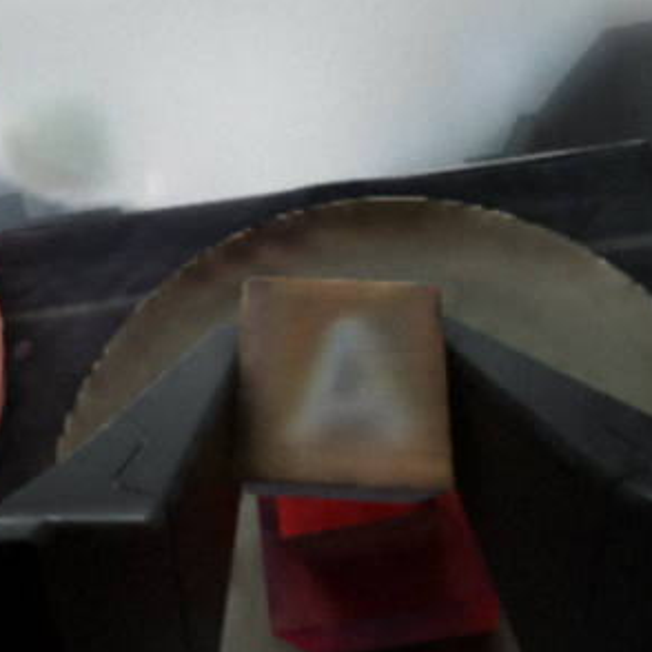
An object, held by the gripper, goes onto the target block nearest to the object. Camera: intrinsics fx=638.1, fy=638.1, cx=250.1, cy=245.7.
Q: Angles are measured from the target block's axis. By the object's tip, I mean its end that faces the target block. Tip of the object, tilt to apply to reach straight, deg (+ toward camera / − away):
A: 16.2°
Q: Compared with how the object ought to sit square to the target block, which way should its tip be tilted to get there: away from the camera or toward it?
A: Toward it
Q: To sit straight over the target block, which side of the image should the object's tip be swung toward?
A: Right
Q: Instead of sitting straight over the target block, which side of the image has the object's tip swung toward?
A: Left
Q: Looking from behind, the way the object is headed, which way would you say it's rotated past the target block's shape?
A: Clockwise.
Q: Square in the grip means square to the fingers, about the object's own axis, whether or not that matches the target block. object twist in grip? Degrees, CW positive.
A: +5.2°
